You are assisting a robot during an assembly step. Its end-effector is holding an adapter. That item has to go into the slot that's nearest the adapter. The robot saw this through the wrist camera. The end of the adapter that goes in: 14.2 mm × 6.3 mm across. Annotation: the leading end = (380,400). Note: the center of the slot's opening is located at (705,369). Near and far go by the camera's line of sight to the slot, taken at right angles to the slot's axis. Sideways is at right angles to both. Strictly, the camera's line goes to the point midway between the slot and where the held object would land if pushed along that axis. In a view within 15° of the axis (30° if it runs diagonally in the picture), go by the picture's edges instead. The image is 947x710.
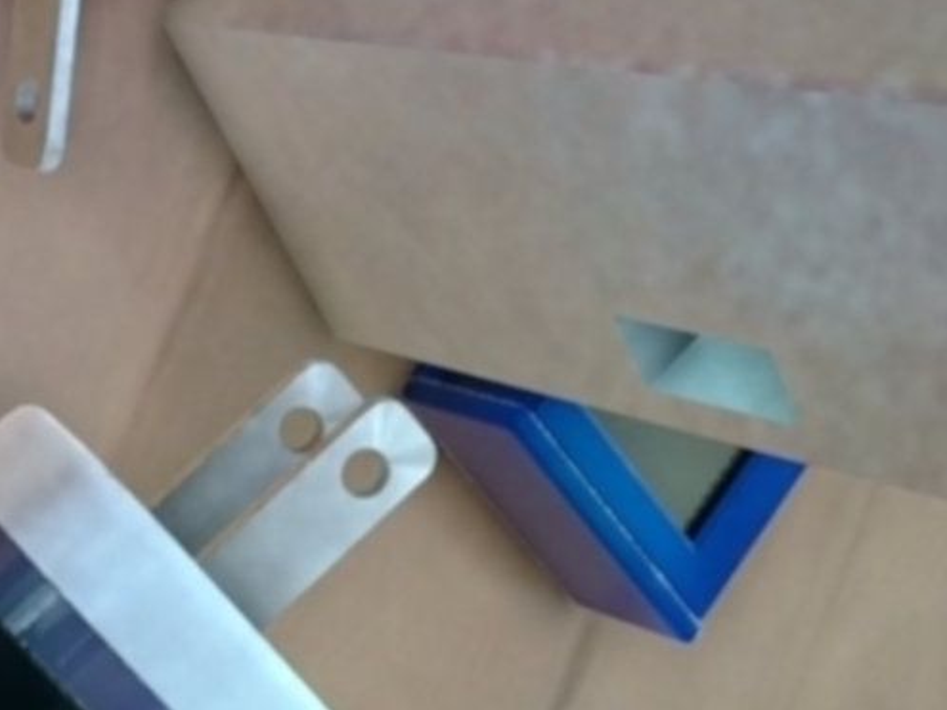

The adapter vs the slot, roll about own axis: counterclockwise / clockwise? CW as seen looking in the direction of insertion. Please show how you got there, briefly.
Across its leading end, its midline runs from (352,367) to (407,433)
Matched to the slot, that would run from (356,369) to (403,430)
So it's rolled about 11° counterclockwise
=> counterclockwise
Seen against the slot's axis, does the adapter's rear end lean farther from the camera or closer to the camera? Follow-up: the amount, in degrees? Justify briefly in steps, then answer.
If it were straight, the adapter would be seen about 67° from end-on
It's seen about 83° from end-on
Its rear end leans 83 - 67 = 16° farther from the camera, so its leading end points closer to the camera
=> 16° farther
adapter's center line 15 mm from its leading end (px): (213,554)
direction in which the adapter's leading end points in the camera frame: [0.73, -0.67, 0.12]
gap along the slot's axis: 19.2 mm
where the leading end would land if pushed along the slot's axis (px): (564,225)
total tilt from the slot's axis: 16°
